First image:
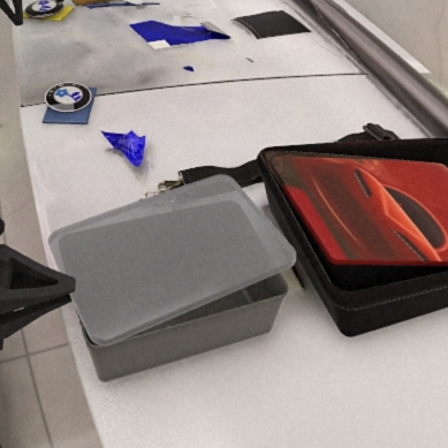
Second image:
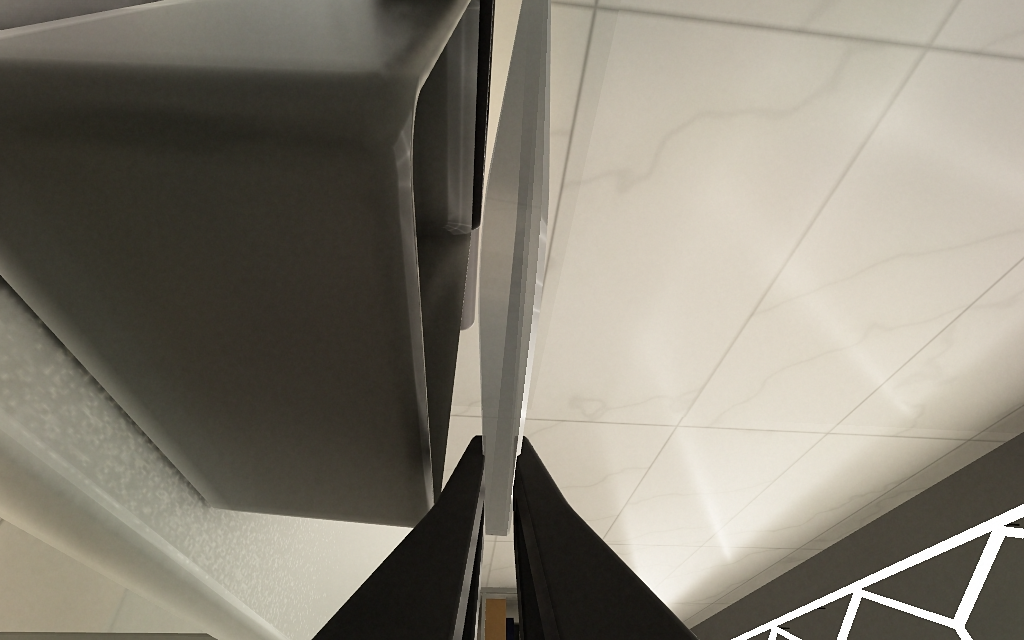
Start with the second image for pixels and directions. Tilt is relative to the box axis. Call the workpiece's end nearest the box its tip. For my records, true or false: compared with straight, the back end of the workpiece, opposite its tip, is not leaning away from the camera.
True
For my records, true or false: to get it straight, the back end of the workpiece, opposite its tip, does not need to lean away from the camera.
False
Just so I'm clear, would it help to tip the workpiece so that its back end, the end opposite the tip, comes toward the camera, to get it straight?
No
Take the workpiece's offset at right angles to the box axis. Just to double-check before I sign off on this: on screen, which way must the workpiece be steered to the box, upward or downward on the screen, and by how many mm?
Upward, 1.6 mm
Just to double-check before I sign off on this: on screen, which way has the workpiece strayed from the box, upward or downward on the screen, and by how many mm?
Downward, 1.6 mm
